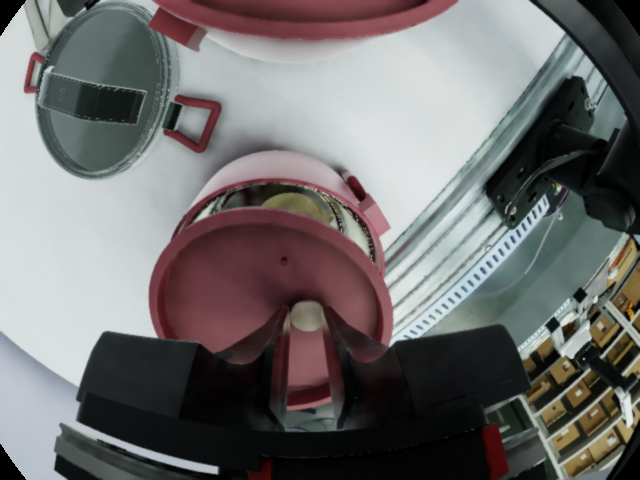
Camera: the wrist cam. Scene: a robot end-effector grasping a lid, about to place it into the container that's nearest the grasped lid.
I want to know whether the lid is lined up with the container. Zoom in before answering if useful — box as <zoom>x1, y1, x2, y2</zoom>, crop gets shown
<zoom>50, 130, 400, 480</zoom>
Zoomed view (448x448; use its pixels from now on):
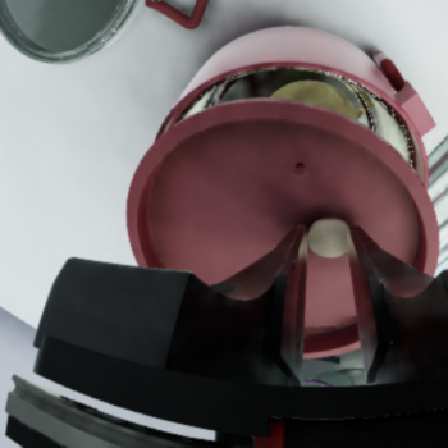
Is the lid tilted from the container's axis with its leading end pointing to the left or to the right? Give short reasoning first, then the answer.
Leading end at [278, 246]
10 mm back along its center line: [275, 259]
If it were straight, that would be at [278, 262]
The difference has a component of 2.5 px to the left
At about 2.19 px/mm, that's 2.5 / 2.19 = 1.1 mm
Its tail end leans asin(1.1 / 10) = 6° that way, so its leading end points to the right
Final answer: right
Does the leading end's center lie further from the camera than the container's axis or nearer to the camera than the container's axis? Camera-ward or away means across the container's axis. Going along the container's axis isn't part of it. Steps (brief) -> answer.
Leading end at [278, 246], container at [288, 203]
Gap along the axis ≈ 18.8 mm
Pushed straight in, it lands at [279, 219]
Its miss has a component of 16.5 px further from the camera
Scale that way ≈ 1.43 px/mm
Offset = 16.5 / 1.43 = 11.5 mm
Final answer: further
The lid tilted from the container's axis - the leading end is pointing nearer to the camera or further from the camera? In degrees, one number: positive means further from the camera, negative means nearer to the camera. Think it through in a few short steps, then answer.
If it were straight, the lid would be seen about 49° from end-on
It's seen about 38° from end-on
Its tail end leans 49 - 38 = 11° nearer to the camera, so its leading end points further from the camera
Final answer: +11
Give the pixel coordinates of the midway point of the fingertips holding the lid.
[329, 220]
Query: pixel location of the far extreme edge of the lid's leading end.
[277, 331]
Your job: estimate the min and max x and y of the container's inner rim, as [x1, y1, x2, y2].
[153, 68, 424, 283]
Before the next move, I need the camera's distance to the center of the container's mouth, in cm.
16.8 cm
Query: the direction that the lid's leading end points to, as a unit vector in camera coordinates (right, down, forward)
[-0.04, -0.32, 0.95]
